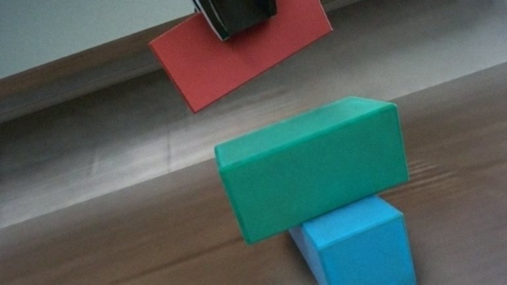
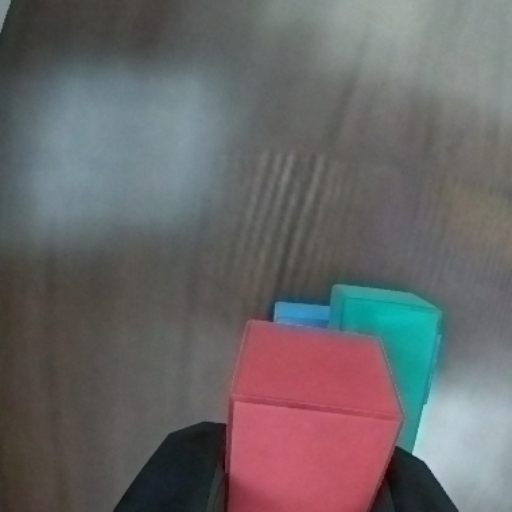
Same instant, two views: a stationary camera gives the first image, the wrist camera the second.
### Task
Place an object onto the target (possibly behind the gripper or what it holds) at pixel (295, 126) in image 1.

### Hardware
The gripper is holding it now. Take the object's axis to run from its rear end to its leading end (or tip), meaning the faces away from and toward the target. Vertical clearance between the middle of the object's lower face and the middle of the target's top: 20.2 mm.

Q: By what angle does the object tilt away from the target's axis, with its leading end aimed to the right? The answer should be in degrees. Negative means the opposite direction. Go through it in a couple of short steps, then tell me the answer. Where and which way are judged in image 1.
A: Leading end at (257, 72)
10 mm back along its center line: (245, 51)
If it were straight, that would be at (250, 49)
The difference has a component of 5.0 px to the left
At about 2.44 px/mm, that's 5.0 / 2.44 = 2.0 mm
Its rear end leans asin(2.0 / 10) = 12° that way, so its leading end points to the right
Answer: 12
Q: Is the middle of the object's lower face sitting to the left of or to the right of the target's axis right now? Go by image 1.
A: Left
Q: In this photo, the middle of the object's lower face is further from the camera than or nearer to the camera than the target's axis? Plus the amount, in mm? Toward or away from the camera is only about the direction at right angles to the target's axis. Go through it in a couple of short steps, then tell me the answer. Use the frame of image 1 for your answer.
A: Image 1: leading end at (257, 72), target at (295, 126)
Image 2: leading end at (295, 436), target at (379, 403)
Let g be the gap along the axis, d the offset away from image 1's camera, and s the offset to the right in image 1
s ≈ -7.9 mm
In image 1 it looks 26.1 mm out along the axis: 0.96 g + 0.28 d + 0.01 s = 26.1
In image 2 it looks -2.6 mm out along the axis: 0.45 g - 0.66 d - 0.6 s = -2.6
Solving: g = 20.0 mm, d = 24.8 mm
Answer: 24.8 mm further
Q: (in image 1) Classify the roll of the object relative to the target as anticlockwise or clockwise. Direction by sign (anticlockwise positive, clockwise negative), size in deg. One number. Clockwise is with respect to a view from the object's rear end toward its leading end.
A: -3
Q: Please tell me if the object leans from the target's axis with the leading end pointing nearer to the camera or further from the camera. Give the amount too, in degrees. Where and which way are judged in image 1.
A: 1° further
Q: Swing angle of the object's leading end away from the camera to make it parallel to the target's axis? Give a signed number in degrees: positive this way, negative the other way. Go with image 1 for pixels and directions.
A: -1
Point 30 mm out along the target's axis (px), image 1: (270, 41)
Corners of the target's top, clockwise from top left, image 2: (343, 296), (445, 309), (405, 489), (318, 485)
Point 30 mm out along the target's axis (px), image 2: (405, 454)
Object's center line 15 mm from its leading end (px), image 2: (294, 478)
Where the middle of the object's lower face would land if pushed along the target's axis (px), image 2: (292, 404)
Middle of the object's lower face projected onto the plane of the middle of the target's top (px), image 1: (271, 117)
